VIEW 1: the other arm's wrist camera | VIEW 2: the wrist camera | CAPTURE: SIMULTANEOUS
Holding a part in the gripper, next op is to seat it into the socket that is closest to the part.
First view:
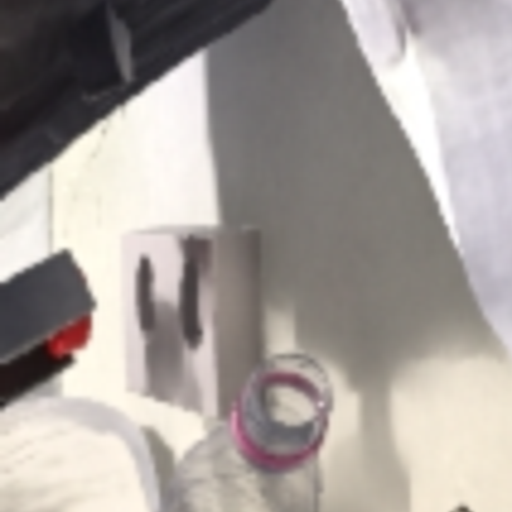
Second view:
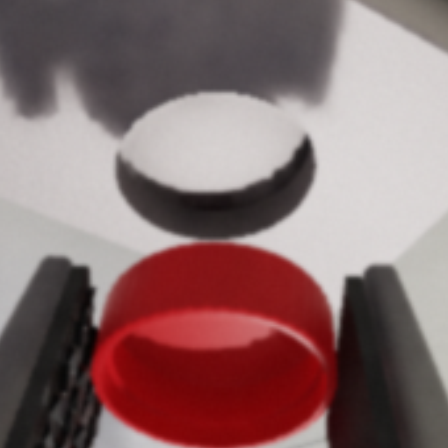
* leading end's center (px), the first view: [80, 306]
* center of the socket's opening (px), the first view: [145, 298]
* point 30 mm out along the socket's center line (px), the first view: [72, 313]
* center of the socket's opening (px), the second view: [215, 172]
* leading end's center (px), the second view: [217, 319]
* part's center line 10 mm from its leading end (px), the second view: [213, 379]
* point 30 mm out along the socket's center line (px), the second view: [218, 332]
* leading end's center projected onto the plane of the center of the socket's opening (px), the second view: [215, 182]
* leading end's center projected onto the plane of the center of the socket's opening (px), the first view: [145, 293]

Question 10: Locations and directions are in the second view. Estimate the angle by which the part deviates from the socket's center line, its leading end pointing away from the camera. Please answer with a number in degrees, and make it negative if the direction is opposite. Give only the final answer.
5

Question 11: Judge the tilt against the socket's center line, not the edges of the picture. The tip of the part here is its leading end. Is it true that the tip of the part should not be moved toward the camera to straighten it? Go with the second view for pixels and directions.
No

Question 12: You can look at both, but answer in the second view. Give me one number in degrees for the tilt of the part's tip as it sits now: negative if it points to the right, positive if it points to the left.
-3°

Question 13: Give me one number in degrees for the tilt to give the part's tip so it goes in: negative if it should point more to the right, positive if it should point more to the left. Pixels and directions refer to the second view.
+3°

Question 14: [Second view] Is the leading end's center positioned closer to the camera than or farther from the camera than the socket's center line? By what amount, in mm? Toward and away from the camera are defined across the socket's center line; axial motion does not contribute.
farther, 2.1 mm

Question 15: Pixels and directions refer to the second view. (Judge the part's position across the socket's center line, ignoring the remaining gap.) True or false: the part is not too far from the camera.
False
